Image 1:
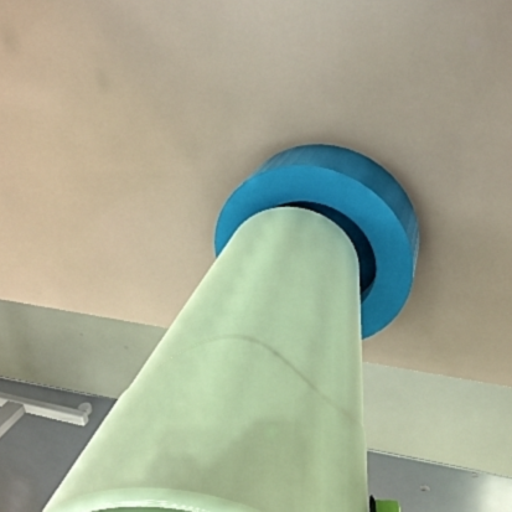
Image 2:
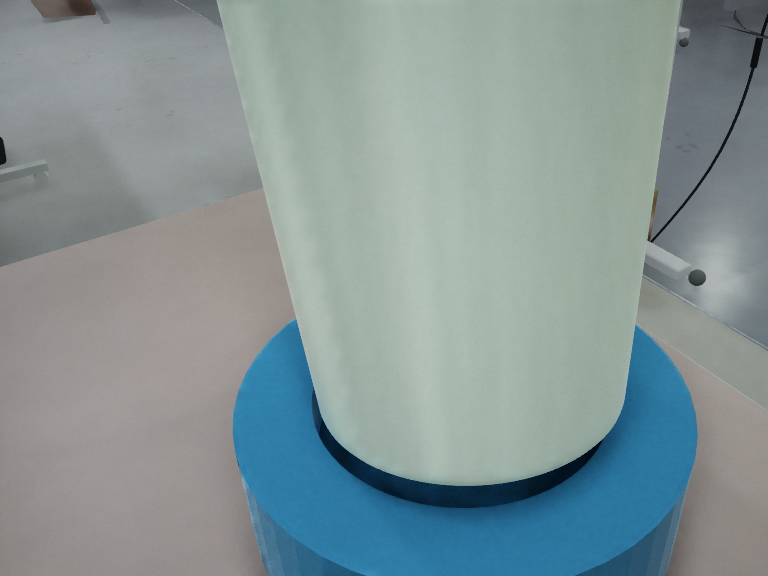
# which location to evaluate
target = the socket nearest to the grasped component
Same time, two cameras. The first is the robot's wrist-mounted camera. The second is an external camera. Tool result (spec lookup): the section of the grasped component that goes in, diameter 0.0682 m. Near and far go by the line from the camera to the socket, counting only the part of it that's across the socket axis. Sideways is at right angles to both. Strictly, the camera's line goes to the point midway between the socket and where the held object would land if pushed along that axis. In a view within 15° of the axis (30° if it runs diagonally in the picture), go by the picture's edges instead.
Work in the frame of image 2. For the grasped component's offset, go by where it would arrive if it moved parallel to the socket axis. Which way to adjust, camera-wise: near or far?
Far.
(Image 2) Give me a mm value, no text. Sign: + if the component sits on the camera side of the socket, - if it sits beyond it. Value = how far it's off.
6.8
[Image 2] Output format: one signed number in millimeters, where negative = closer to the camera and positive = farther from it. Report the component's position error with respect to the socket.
-6.8
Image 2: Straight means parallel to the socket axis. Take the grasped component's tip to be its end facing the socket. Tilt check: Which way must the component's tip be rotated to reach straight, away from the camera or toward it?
The tip must be rotated 8° away from the camera.
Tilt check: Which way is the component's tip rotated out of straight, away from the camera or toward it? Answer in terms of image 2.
The tip is rotated 8° toward the camera.
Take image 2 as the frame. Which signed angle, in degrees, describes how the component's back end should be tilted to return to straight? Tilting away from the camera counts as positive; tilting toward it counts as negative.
-8°
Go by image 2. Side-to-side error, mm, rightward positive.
2.6 mm
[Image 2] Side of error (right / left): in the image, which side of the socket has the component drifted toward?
Right
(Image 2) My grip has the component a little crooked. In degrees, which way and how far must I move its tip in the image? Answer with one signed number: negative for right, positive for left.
3°
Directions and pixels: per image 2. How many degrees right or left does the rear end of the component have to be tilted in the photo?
3° right.
